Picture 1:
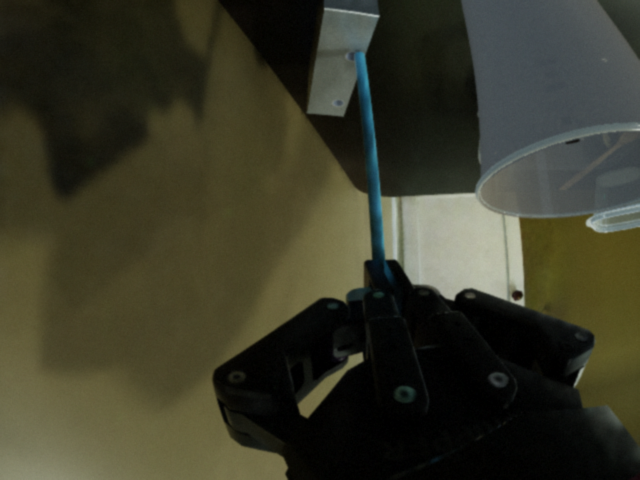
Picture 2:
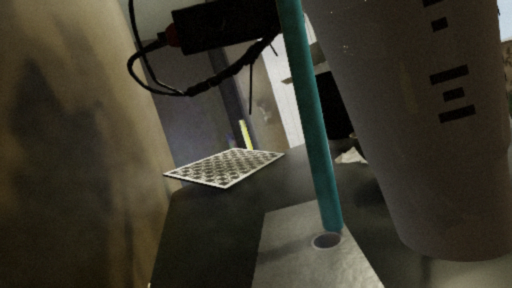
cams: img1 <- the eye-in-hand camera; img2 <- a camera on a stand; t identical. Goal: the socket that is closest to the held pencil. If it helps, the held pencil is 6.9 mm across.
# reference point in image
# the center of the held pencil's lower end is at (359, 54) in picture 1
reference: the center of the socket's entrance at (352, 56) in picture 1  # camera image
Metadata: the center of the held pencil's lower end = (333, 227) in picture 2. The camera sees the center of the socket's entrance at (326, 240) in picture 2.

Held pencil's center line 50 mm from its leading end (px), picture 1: (367, 120)
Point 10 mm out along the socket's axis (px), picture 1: (353, 67)
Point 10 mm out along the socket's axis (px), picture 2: (318, 211)
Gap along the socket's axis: 1 mm
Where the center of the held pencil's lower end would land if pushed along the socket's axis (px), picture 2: (334, 231)
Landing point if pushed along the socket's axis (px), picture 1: (359, 52)
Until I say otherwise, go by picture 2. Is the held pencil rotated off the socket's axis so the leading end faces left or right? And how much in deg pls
Left, 5°
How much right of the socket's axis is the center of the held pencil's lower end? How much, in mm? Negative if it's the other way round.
3
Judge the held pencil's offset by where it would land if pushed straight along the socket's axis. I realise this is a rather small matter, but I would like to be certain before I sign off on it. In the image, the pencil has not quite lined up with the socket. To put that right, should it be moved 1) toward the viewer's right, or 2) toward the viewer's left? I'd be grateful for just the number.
2
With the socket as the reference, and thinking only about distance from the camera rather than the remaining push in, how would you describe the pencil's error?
Further from the camera than the target
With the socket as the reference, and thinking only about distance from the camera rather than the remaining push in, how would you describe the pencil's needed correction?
Closer to the camera
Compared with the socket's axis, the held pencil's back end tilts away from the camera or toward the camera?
Toward
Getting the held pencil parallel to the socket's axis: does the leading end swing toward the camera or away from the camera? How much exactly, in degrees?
Toward, 4°
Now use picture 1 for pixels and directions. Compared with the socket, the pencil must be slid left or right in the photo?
Left
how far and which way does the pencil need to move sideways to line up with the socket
4 mm left
